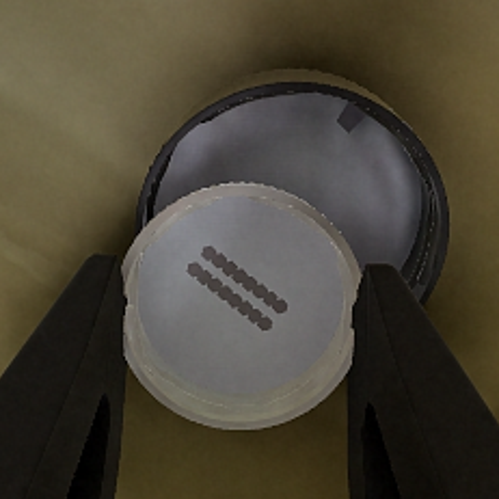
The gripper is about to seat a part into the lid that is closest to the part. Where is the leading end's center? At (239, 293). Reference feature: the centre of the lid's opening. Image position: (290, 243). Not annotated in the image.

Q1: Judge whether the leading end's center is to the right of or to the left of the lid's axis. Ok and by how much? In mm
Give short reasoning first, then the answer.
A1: Leading end at (239, 293), lid at (290, 243)
Gap along the axis ≈ 4.5 mm
Pushed straight in, it lands at (240, 279)
Its miss has a component of 49.5 px left
Scale that way ≈ 7.15 px/mm
Offset = 49.5 / 7.15 = 6.9 mm
Answer: Left, 6.9 mm
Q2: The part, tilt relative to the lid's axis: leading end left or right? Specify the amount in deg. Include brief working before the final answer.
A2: Leading end at (239, 293)
10 mm back along its center line: (239, 310)
If it were straight, that would be at (237, 330)
The difference has a component of 2.6 px right
At about 8.21 px/mm, that's 2.6 / 8.21 = 0.3 mm
Its tail end leans asin(0.3 / 10) = 2° that way, so its leading end points left
Answer: Left, 2°
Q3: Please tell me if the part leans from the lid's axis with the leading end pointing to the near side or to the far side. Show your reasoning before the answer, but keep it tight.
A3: If it were straight, the part would be seen about 26° from end-on
It's seen about 12° from end-on
Its tail end leans 26 - 12 = 14° to the near side, so its leading end points to the far side
Answer: Far side
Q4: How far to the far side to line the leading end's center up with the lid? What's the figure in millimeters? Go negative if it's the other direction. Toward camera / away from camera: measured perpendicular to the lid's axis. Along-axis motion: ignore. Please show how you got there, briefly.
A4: Leading end at (239, 293), lid at (290, 243)
Gap along the axis ≈ 4.5 mm
Pushed straight in, it lands at (240, 279)
Its miss has a component of 35.1 px to the far side
Scale that way ≈ 6.55 px/mm
Offset = 35.1 / 6.55 = 5.4 mm
Answer: -5.4
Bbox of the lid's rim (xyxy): [141, 91, 441, 369]
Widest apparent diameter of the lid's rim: 300 px
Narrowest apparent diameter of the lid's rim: 276 px
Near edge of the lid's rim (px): (291, 90)
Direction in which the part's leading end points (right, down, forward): [0.02, -0.20, 0.98]
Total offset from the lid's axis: 8.8 mm
